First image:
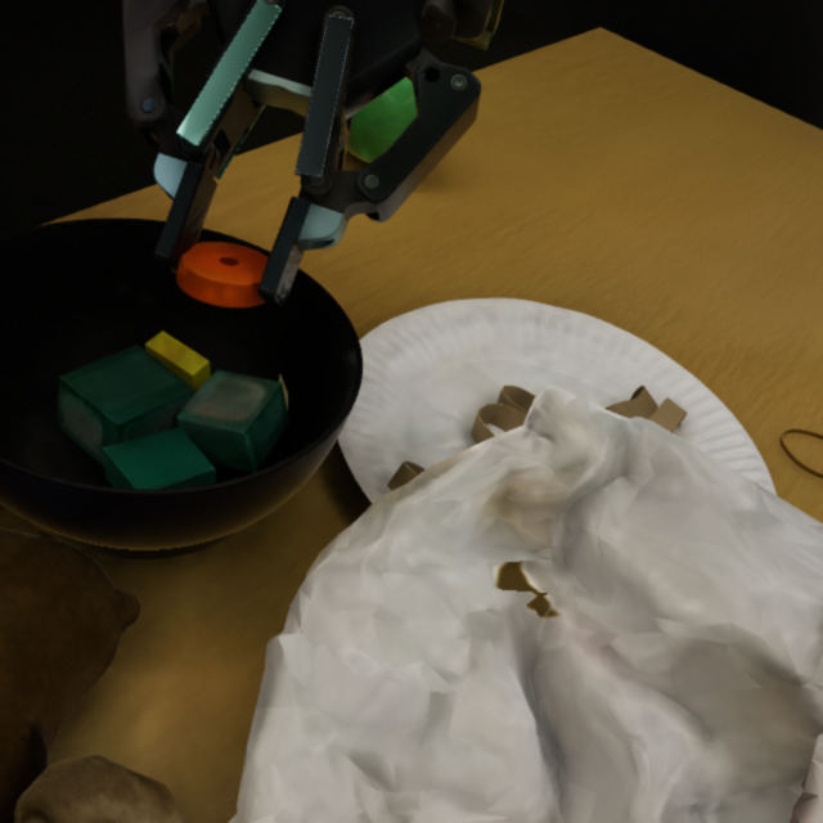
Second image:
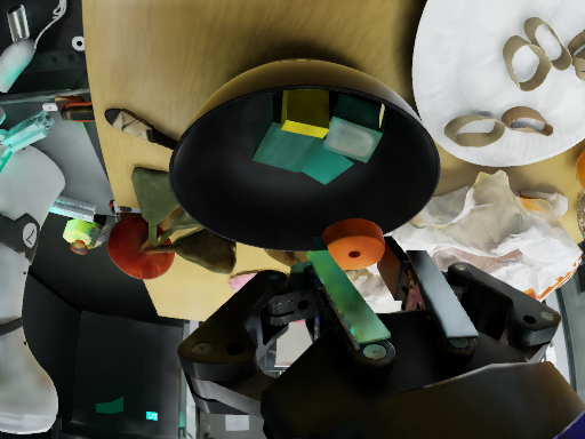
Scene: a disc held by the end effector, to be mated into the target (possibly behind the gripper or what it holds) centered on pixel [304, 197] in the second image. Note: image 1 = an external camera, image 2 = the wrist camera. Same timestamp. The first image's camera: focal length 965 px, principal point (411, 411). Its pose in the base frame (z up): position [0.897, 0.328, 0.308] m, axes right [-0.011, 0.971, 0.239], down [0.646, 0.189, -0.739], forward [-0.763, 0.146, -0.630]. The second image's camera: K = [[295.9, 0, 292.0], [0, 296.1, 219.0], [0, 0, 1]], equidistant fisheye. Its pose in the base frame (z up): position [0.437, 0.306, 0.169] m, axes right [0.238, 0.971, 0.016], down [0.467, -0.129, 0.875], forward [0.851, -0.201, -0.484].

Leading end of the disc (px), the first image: (224, 286)
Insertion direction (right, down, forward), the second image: [-0.02, -0.87, 0.48]
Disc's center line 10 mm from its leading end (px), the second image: (353, 252)
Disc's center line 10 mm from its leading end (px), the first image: (227, 262)
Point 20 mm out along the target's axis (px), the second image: (306, 226)
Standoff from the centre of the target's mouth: 30.9 mm
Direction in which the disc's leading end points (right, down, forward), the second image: [0.03, -0.79, 0.62]
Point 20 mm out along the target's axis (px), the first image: (152, 294)
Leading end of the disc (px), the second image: (351, 237)
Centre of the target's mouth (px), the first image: (148, 336)
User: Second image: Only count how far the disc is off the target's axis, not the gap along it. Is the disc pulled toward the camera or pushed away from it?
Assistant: pulled
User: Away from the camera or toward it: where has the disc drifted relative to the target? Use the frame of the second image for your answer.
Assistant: Toward it
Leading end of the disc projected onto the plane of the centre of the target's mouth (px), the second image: (346, 192)
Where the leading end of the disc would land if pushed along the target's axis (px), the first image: (215, 350)
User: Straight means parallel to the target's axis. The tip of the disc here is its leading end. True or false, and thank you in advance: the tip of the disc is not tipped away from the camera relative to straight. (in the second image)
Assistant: False
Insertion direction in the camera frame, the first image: [-0.24, 0.74, 0.63]
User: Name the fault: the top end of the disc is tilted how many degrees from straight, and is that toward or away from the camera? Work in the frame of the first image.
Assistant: 9.6 degrees away from the camera
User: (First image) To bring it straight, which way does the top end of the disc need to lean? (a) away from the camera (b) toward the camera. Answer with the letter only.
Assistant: b
